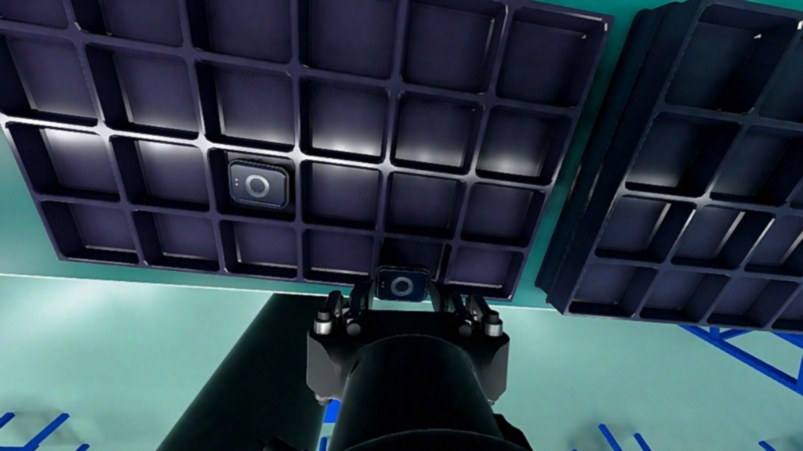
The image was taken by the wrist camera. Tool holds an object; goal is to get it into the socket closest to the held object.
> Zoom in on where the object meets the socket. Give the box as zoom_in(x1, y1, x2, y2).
zoom_in(290, 210, 480, 400)
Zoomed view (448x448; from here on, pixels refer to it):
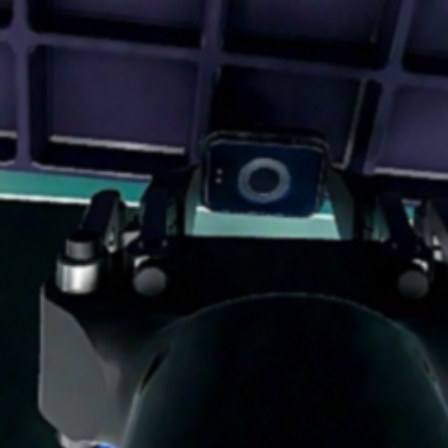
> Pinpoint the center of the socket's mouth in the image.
(290, 133)
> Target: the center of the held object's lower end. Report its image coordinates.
(263, 164)
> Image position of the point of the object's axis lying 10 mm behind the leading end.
(264, 179)
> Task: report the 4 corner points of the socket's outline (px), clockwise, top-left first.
(214, 62), (385, 81), (358, 197), (201, 182)
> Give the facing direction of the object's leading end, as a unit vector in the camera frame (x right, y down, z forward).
[-0.02, -0.37, 0.93]
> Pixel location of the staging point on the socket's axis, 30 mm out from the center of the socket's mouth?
(296, 177)
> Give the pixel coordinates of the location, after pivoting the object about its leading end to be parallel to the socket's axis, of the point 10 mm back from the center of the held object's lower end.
(264, 179)
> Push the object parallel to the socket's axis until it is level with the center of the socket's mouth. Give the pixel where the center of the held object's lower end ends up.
(263, 154)
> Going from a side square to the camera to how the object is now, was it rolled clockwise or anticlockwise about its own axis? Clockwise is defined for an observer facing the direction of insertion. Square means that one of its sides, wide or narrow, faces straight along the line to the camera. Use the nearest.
clockwise
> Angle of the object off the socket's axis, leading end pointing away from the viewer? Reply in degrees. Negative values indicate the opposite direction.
-0.1
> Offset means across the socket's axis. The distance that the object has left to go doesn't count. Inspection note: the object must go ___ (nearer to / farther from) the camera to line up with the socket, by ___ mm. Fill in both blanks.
Nearer to, 9.0 mm
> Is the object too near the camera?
No
